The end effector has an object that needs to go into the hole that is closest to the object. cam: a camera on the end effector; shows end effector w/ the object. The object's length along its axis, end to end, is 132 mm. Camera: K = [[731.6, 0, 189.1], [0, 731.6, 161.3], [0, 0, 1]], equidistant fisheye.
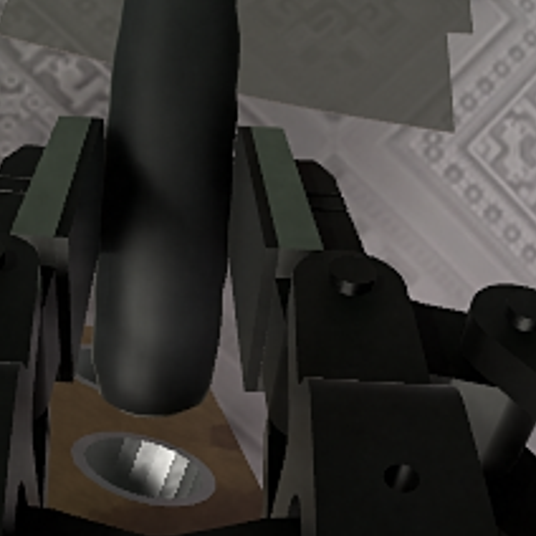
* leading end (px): [150, 408]
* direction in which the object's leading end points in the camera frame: [-0.10, 0.97, 0.21]
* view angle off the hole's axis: 55.6 degrees
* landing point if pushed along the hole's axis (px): [132, 457]
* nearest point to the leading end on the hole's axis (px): [163, 418]

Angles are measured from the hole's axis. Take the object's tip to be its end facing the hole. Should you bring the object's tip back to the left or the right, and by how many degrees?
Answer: The left, 12.6°
